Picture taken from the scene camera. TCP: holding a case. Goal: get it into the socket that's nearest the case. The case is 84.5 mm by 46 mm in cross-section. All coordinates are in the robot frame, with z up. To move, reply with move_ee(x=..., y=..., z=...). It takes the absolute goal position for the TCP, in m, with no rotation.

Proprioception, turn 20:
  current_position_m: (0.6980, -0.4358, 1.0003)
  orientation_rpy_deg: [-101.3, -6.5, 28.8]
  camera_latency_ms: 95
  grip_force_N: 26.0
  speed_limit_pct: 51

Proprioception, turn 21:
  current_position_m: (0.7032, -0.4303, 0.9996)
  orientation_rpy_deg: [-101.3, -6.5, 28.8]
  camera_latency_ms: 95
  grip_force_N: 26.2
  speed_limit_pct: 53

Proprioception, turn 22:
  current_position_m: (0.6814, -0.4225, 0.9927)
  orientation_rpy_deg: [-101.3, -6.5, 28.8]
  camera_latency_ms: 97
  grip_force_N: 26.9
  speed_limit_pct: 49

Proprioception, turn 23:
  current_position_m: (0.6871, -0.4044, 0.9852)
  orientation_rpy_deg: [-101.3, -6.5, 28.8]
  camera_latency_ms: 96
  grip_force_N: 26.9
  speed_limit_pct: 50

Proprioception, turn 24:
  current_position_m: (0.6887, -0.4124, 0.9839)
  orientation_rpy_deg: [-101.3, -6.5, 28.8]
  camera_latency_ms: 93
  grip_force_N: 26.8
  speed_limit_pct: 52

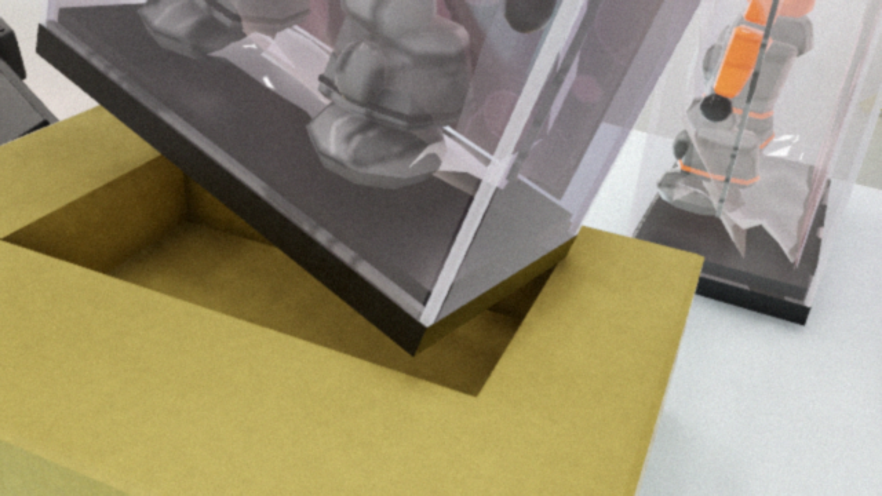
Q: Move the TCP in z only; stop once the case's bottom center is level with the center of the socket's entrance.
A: move_ee(x=0.6887, y=-0.4124, z=0.9702)
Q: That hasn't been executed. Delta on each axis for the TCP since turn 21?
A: (-0.0145, 0.0179, -0.0157)
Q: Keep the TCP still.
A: move_ee(x=0.6887, y=-0.4124, z=0.9839)
